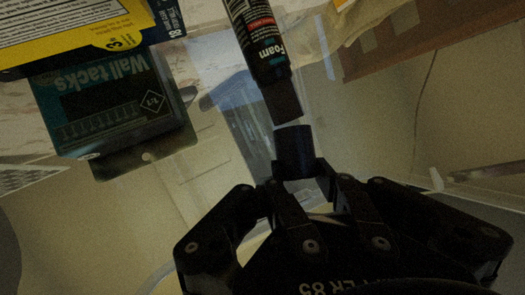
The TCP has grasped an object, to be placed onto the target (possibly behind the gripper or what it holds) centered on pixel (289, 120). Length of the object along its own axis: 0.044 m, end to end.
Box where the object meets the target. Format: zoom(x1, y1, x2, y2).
zoom(250, 100, 350, 200)
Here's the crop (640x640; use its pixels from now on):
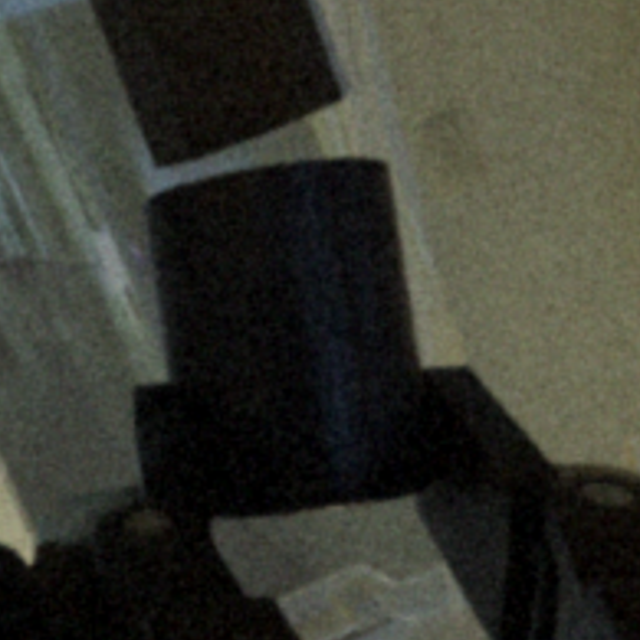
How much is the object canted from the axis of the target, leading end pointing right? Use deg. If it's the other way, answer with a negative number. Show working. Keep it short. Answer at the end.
Leading end at (263, 187)
30 mm back along its center line: (296, 399)
If it were straight, that would be at (337, 380)
The difference has a component of 43.9 px left
At about 7.21 px/mm, that's 43.9 / 7.21 = 6.1 mm
Its tail end leans asin(6.1 / 30) = 12° that way, so its leading end points right
Final answer: +12
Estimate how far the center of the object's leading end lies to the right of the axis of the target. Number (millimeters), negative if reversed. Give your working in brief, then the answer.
Leading end at (263, 187), target at (253, 129)
Gap along the axis ≈ 8.0 mm
Pushed straight on, it lands at (242, 134)
Its miss has a component of 11.8 px left
Scale that way ≈ 7.34 px/mm
Offset = 11.8 / 7.34 = 1.6 mm
Final answer: -1.6
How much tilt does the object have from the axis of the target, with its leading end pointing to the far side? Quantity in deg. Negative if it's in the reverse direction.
+16
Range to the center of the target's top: 17.2 cm
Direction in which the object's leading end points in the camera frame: [-0.14, -0.99, 0.08]
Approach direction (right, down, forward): [-0.38, -0.91, -0.15]
